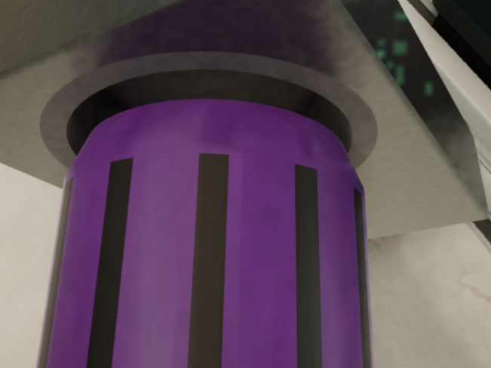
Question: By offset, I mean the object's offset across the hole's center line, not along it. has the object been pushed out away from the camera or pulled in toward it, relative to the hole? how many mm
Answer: pulled in toward the camera, 4.2 mm
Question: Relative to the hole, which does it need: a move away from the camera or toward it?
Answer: away
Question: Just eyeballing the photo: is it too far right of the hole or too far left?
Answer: It's too far right.
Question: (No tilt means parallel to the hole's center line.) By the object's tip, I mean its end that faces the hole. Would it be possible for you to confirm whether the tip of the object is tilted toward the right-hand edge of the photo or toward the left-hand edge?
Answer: It is tilted toward the right-hand edge.
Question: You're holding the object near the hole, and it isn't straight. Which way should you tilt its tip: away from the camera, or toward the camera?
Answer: away
